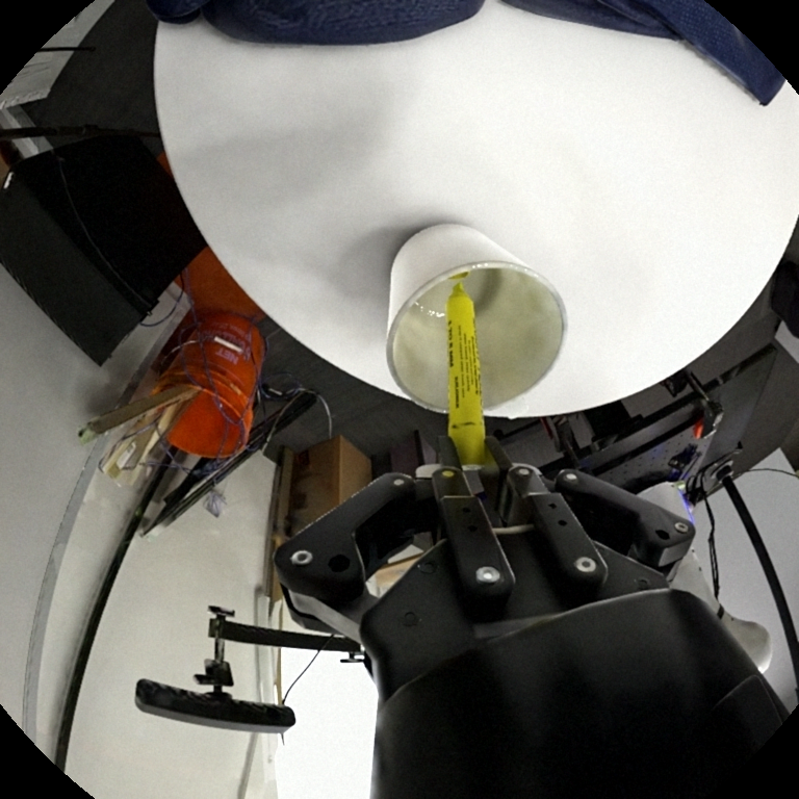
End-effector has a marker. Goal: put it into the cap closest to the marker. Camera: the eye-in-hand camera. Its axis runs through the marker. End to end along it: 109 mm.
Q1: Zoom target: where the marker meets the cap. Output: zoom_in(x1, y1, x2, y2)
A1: zoom_in(380, 250, 490, 360)
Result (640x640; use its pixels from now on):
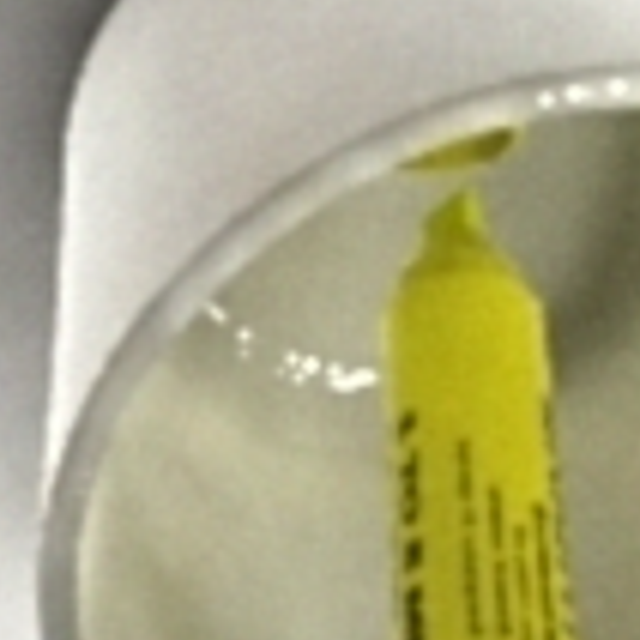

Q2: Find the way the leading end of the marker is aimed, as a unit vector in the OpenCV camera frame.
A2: [0.02, -0.95, 0.32]

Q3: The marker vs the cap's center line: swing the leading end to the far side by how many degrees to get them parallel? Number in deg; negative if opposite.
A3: -14.4

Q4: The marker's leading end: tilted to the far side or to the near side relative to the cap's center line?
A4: Far side

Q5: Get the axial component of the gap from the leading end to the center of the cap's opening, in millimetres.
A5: 4.9 mm

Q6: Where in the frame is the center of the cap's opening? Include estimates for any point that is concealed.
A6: [447, 141]

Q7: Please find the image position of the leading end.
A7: [455, 191]

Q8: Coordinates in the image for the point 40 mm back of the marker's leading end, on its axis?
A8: [482, 526]

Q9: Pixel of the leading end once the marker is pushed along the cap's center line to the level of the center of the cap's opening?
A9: [447, 150]

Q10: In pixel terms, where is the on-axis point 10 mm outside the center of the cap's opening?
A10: [462, 228]

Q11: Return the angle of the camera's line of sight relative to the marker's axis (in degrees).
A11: 52.1 deg

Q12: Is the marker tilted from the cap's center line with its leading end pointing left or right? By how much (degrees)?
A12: Right, 3.8 deg

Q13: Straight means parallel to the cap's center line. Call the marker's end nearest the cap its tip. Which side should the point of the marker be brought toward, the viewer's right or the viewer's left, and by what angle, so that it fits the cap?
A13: The viewer's left, 3.8°

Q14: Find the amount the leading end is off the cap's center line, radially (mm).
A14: 2.2 mm

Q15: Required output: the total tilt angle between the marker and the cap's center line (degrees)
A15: 14.9 deg
